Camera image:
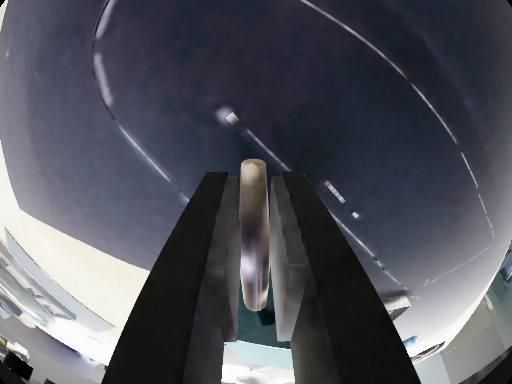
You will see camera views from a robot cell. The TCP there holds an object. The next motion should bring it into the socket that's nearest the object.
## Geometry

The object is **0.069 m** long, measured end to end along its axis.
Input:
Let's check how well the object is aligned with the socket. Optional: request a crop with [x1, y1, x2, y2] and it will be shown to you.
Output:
[190, 220, 310, 340]
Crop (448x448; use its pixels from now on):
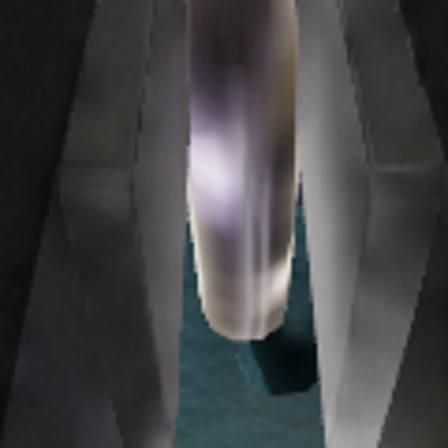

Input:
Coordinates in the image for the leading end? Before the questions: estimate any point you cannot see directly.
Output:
(244, 305)

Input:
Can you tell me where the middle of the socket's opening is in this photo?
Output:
(286, 351)

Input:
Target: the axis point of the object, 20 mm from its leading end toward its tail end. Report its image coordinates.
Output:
(243, 216)

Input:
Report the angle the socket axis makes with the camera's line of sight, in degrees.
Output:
25

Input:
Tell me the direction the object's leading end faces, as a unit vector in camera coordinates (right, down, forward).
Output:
[0.01, 0.85, 0.53]

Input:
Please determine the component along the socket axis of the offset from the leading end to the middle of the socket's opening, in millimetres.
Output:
11.3

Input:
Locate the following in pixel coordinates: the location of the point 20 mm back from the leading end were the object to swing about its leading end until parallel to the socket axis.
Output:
(213, 221)

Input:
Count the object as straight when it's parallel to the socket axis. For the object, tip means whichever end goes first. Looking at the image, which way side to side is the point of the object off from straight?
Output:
Left

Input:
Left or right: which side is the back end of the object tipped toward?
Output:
Right

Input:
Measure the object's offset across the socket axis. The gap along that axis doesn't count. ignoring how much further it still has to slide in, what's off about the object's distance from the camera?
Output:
it's too far

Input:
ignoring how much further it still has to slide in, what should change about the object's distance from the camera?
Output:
make it closer

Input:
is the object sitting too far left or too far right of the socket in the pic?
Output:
too far left

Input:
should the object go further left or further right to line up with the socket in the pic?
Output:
further right

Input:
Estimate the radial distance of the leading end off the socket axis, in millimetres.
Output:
4.1
